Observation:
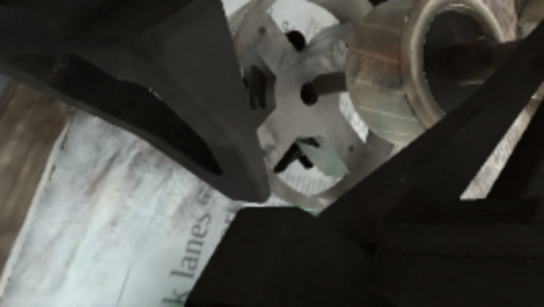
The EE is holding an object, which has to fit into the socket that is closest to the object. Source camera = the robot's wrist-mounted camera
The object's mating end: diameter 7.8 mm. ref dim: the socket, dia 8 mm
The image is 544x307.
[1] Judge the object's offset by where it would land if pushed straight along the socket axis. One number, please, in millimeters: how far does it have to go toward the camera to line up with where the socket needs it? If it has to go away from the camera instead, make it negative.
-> +4 mm
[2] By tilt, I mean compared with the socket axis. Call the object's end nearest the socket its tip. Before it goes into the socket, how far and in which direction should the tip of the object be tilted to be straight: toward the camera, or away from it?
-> 8° toward the camera
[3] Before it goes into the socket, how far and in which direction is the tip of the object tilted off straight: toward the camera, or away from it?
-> 8° away from the camera
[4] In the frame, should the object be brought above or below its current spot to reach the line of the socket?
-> Below
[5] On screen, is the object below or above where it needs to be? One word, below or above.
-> above
